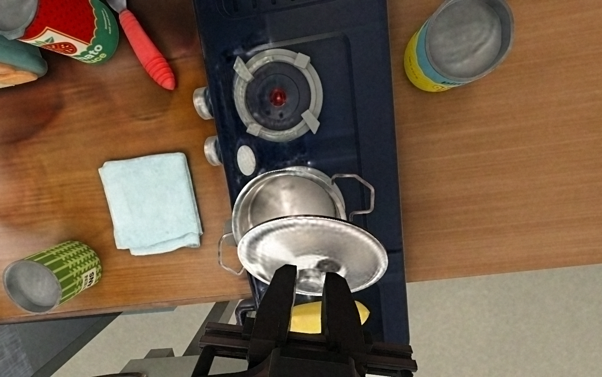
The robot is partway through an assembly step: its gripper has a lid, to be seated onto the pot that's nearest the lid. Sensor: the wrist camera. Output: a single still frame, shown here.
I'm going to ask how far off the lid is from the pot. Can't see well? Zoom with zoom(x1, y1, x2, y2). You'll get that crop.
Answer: zoom(140, 97, 420, 377)
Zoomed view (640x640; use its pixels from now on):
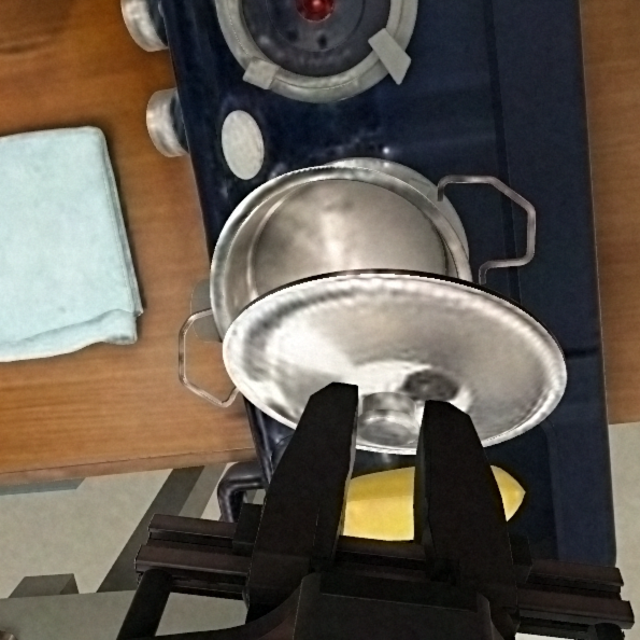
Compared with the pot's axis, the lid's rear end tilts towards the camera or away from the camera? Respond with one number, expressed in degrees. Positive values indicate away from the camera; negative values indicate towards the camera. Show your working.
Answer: If it were straight, the lid would be seen about 28° from end-on
It's seen about 60° from end-on
Its rear end leans 60 - 28 = 32° away from the camera, so its leading end points towards the camera
=> 32
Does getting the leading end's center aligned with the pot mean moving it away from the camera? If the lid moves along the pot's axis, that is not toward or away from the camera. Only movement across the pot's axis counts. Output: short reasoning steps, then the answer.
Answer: Leading end at [392, 375], pot at [337, 299]
Gap along the axis ≈ 36.7 mm
Pushed straight on, it lands at [395, 324]
Its miss has a component of 13.1 px away from the camera
Scale that way ≈ 2.72 px/mm
Offset = 13.1 / 2.72 = 4.8 mm
=> no
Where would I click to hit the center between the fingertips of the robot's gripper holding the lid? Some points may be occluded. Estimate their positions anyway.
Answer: [387, 414]
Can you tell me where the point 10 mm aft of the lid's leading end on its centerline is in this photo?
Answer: [389, 409]
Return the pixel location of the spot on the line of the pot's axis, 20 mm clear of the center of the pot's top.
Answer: [329, 322]
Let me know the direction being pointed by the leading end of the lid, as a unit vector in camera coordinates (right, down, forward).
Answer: [0.09, -0.70, 0.71]
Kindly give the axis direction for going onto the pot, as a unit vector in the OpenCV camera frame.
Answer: [0.07, -0.20, 0.98]
